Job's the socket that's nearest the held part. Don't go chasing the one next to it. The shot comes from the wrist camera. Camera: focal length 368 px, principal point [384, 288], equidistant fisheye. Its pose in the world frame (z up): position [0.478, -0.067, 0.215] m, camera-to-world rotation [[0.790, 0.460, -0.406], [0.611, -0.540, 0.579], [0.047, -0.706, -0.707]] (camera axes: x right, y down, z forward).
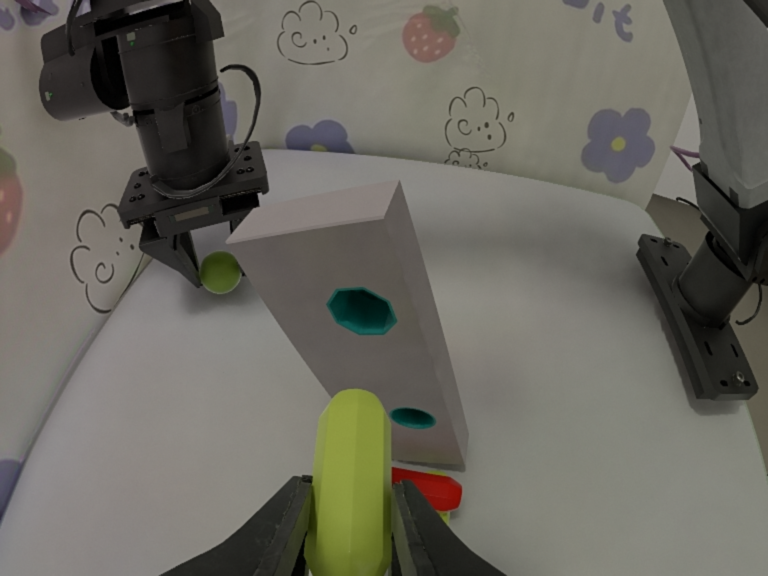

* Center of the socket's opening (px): [361, 312]
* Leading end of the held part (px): [356, 400]
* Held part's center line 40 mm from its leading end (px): [348, 538]
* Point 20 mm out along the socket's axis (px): [342, 366]
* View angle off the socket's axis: 51 degrees
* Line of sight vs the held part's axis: 57 degrees
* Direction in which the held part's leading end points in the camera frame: [0.01, -0.64, 0.77]
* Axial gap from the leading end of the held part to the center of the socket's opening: 0.0242 m
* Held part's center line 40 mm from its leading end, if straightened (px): [314, 534]
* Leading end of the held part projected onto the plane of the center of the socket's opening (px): [376, 336]

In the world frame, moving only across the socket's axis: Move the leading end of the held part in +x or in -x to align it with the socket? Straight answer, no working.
-x

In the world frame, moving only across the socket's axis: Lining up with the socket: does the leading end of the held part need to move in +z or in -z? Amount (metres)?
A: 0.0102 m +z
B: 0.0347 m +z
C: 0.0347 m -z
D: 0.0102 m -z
A

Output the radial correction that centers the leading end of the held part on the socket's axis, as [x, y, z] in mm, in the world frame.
[-4.5, -2.1, 10.2]

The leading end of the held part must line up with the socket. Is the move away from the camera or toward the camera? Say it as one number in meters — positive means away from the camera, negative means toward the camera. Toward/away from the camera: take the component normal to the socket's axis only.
-0.0091

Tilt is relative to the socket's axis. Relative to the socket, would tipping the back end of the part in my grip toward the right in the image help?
No

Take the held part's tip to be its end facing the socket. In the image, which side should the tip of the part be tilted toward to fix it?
Right

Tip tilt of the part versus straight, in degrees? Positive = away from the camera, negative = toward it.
+7°

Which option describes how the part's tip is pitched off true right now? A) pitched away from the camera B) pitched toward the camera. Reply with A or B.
A
